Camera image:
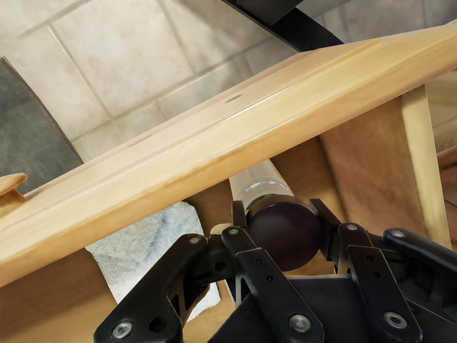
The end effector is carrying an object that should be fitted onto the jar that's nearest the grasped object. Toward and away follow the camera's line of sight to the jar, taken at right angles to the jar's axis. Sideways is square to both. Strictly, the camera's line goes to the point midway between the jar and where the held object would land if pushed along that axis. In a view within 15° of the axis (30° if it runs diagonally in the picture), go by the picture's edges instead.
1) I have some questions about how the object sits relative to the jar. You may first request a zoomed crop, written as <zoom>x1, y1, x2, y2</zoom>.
<zoom>220, 160, 340, 280</zoom>
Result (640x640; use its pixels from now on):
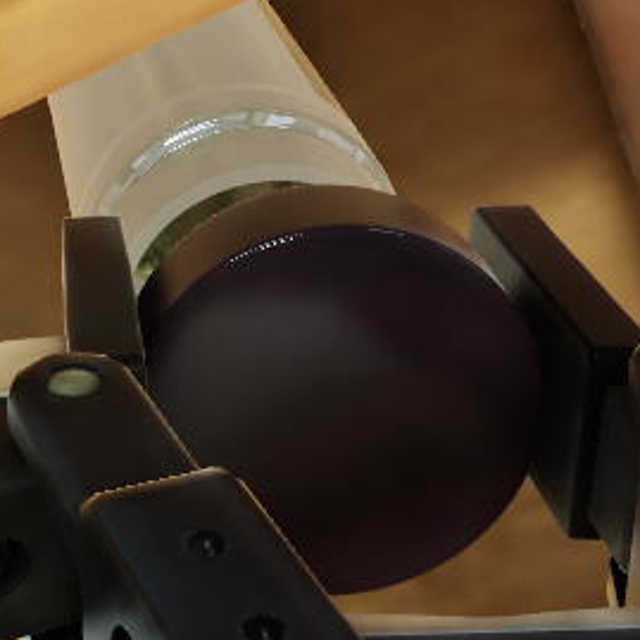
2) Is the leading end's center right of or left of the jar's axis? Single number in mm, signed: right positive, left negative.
2.7
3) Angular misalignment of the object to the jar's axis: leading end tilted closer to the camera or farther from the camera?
farther
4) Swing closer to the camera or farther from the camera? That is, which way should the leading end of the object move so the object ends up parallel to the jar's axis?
closer
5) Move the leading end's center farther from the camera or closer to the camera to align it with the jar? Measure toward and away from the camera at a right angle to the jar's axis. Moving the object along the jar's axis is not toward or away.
closer
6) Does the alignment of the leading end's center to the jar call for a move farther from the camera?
no
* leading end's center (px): (314, 364)
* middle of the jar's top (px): (265, 309)
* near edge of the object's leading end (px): (245, 198)
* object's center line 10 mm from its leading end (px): (333, 411)
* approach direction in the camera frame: [-0.07, -0.37, 0.93]
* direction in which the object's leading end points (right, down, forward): [-0.01, -0.28, 0.96]
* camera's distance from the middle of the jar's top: 16.7 cm
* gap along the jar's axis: 10.6 mm
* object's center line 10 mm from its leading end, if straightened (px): (338, 418)
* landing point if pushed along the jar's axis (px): (292, 314)
